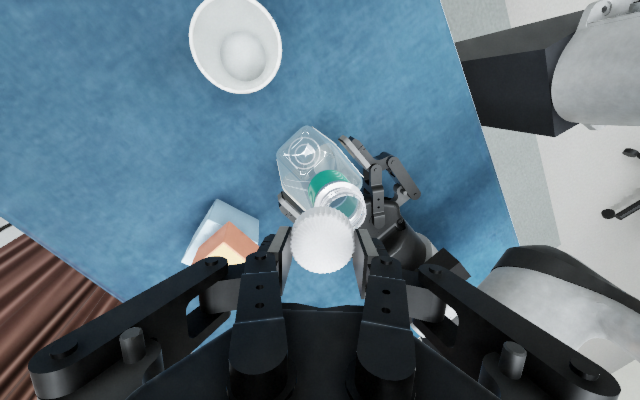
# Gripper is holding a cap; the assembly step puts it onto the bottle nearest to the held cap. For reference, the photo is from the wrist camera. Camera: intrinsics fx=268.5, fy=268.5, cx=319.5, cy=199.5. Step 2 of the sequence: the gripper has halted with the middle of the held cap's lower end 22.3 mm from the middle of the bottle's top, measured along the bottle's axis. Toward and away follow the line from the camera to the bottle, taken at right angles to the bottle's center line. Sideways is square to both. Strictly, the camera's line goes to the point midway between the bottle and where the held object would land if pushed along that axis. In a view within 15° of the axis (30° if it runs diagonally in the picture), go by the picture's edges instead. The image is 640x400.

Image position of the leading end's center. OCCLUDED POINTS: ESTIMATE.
[322, 235]

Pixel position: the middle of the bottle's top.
[345, 214]

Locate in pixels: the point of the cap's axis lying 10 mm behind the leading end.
[322, 242]

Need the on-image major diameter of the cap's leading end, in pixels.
62 px

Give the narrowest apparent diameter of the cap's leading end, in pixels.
57 px

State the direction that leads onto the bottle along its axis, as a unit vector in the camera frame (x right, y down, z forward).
[-0.19, -0.37, 0.91]

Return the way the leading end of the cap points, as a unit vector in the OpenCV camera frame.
[0.02, -0.27, 0.96]

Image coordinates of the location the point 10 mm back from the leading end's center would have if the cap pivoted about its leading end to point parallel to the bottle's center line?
[326, 243]

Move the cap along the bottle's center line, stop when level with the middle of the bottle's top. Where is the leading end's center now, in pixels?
[315, 218]

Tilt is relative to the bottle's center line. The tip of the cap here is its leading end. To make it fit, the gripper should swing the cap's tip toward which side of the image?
Left

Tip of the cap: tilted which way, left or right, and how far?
8° to the right

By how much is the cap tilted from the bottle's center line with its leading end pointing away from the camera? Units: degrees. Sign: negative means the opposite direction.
11
